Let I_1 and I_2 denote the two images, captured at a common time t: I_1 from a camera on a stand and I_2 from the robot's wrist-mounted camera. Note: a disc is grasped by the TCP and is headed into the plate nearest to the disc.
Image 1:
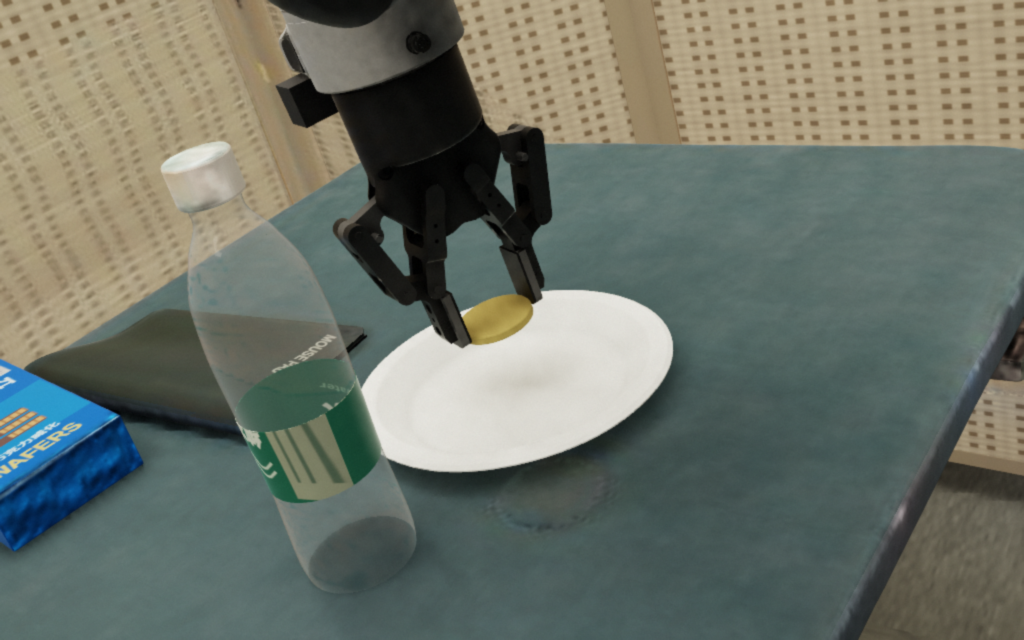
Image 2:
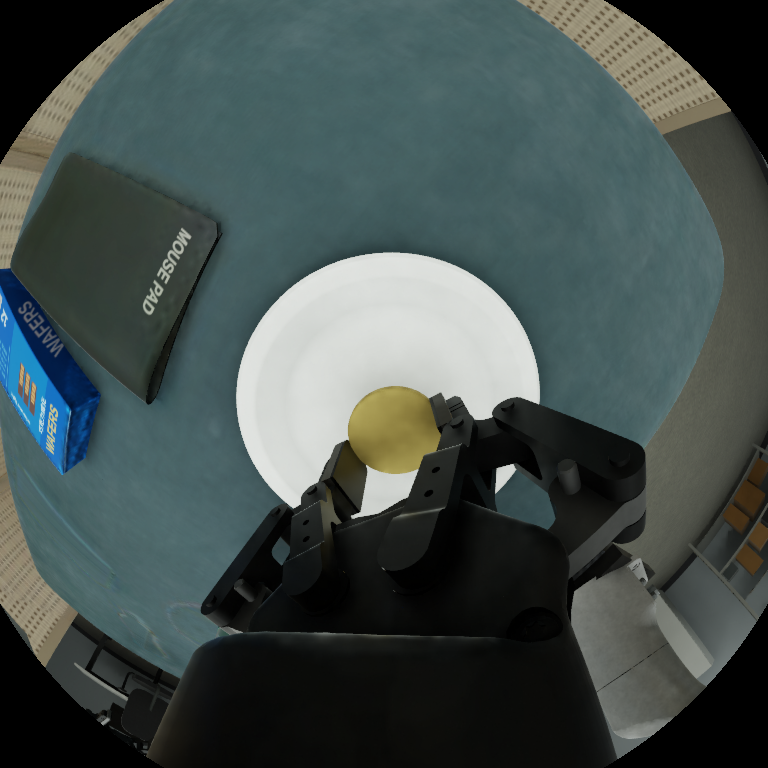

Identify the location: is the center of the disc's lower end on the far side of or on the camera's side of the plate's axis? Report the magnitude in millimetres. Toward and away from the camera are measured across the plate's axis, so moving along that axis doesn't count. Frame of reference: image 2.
8.5 mm to the camera's side
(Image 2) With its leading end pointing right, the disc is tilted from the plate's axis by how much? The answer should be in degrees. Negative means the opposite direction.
6
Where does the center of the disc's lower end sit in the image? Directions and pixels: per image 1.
(496, 323)
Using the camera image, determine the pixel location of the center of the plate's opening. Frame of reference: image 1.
(510, 367)
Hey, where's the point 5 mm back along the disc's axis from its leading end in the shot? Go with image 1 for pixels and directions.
(494, 316)
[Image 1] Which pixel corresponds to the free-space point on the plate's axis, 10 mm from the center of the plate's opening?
(506, 353)
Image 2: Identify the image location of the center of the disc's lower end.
(395, 429)
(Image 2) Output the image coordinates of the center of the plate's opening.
(394, 422)
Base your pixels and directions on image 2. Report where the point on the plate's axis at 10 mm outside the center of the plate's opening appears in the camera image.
(395, 429)
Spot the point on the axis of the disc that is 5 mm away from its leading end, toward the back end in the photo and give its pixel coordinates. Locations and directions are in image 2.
(395, 434)
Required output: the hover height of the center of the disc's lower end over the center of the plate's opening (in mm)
28.3
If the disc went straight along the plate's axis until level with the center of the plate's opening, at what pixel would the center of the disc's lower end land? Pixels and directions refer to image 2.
(391, 410)
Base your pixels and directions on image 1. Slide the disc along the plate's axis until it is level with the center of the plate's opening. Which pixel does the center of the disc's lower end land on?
(507, 361)
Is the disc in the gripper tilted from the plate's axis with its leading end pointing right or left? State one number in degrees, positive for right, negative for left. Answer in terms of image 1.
6
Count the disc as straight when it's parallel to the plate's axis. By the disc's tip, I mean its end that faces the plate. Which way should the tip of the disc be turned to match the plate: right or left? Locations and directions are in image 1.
Left
